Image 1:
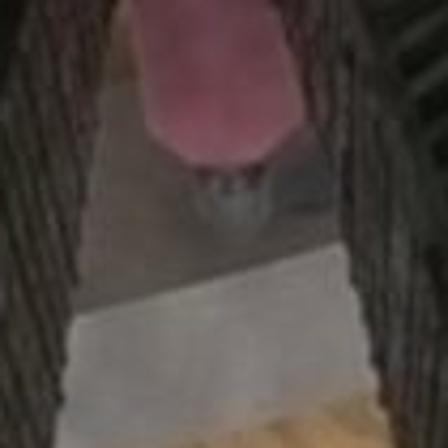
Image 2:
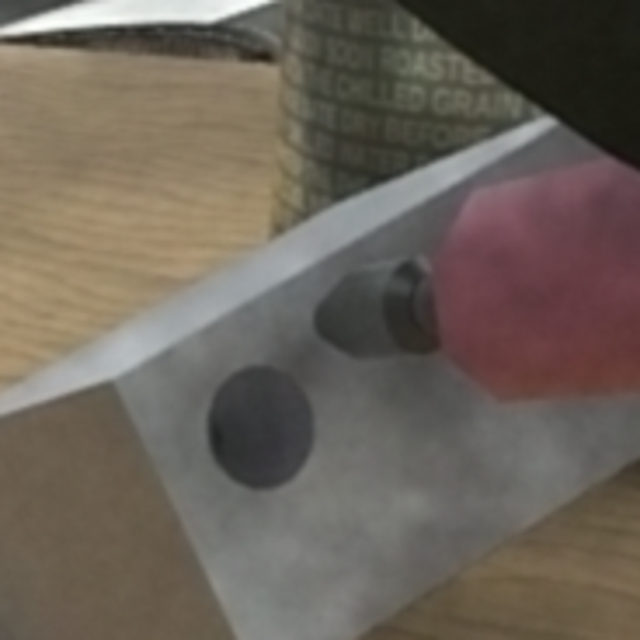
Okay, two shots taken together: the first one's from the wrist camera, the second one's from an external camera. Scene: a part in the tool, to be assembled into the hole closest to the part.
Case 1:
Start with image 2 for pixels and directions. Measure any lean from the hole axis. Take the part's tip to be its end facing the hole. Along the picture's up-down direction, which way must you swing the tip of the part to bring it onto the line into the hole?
Downward

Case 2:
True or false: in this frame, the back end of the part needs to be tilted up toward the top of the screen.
True

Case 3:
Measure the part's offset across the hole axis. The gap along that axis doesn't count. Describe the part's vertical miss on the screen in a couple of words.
Too far up

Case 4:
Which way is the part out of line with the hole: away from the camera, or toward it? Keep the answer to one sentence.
It is out of line away from the camera.

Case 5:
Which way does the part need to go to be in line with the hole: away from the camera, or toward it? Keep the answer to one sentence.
It needs to go toward the camera.
